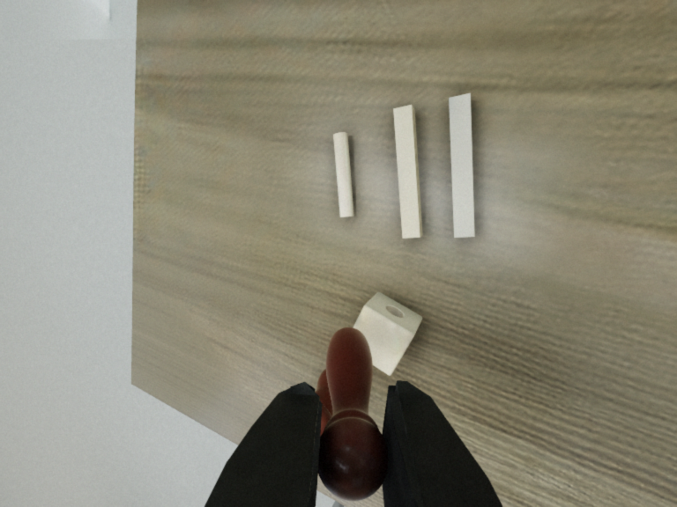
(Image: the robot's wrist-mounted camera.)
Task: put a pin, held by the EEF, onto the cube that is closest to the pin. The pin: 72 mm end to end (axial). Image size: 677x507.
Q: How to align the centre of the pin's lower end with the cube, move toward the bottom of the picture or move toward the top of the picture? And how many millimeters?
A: down, 9.0 mm
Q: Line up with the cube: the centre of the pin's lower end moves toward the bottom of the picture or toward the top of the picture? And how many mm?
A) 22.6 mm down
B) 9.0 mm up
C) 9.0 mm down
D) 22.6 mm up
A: C
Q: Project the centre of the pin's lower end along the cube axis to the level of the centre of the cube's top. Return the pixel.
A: (365, 323)
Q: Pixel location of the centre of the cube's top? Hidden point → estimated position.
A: (376, 341)
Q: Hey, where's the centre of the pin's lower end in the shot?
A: (348, 344)
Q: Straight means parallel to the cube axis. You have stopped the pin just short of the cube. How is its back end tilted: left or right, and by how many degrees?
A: Right, 21°
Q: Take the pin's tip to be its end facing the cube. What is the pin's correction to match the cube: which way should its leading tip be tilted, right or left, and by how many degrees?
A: Right, 21 degrees
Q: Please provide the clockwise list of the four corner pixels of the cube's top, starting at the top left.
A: (363, 305), (414, 335), (390, 377), (342, 346)
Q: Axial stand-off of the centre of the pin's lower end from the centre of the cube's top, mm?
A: 26.2 mm
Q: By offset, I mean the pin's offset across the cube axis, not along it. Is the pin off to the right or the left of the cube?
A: It's off to the left.
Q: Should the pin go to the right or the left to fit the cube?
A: It should go to the right.
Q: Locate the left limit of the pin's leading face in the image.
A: (329, 343)
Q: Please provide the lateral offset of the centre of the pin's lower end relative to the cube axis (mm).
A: 11.0 mm
